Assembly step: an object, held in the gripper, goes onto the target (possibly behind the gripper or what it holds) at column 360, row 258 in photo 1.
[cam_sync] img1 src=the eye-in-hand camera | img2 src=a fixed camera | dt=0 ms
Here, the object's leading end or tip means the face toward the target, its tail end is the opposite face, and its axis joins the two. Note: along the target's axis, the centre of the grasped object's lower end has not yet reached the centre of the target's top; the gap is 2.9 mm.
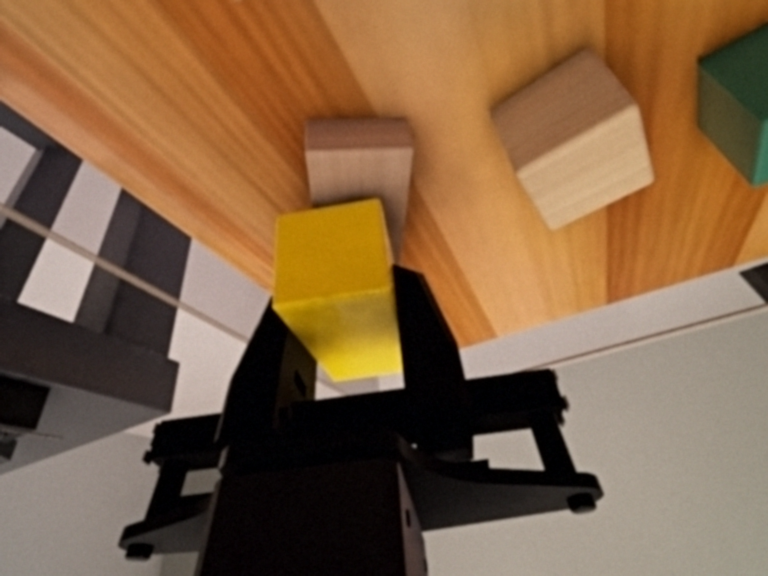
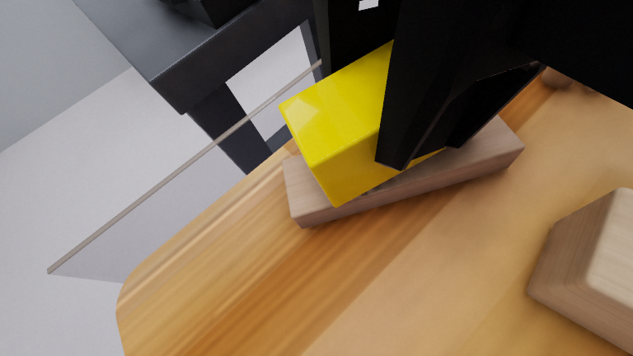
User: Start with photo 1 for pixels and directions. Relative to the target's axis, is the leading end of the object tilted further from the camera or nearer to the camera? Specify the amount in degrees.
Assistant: 4° nearer
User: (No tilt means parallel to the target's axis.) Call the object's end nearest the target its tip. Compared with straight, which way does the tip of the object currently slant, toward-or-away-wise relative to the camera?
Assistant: Toward the camera
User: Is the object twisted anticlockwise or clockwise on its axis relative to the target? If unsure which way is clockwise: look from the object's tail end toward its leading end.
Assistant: Anticlockwise
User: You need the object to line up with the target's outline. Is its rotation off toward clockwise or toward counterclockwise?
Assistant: It's off toward counterclockwise.
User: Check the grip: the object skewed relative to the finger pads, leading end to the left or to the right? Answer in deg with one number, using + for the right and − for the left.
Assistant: 0
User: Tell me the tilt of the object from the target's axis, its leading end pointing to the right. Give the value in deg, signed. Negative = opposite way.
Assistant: 1
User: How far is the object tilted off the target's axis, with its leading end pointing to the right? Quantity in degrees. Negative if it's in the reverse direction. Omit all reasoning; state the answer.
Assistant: 1
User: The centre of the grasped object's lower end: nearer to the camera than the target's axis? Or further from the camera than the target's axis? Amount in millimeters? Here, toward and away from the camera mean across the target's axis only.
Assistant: 1 mm nearer
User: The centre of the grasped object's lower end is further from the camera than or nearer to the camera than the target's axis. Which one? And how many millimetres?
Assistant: 1 mm nearer
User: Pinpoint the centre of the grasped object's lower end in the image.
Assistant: (350, 264)
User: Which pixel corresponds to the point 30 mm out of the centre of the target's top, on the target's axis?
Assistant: (368, 333)
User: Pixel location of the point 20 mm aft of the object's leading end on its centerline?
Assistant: (353, 316)
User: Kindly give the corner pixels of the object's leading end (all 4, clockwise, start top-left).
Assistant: (275, 214), (379, 196), (402, 300), (330, 311)
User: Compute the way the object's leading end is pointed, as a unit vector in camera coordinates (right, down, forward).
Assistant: [-0.10, -0.86, 0.51]
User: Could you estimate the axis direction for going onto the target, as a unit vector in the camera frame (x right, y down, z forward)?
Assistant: [-0.12, -0.82, 0.56]
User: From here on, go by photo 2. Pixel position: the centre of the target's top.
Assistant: (389, 153)
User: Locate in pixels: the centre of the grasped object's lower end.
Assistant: (387, 142)
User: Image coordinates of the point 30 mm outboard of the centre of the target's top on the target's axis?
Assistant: (393, 96)
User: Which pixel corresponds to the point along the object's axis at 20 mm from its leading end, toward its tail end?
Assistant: (384, 105)
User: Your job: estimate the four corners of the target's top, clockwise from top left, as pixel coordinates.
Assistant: (279, 159), (481, 93), (529, 146), (289, 219)
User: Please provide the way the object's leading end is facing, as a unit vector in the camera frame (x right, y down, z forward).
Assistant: [0.30, 0.47, 0.83]
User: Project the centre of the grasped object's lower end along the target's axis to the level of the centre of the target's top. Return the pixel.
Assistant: (387, 146)
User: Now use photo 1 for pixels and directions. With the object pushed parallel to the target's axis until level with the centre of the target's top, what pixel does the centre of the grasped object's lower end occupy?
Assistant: (349, 258)
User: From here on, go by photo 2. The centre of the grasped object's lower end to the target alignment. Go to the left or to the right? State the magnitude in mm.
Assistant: 1 mm right
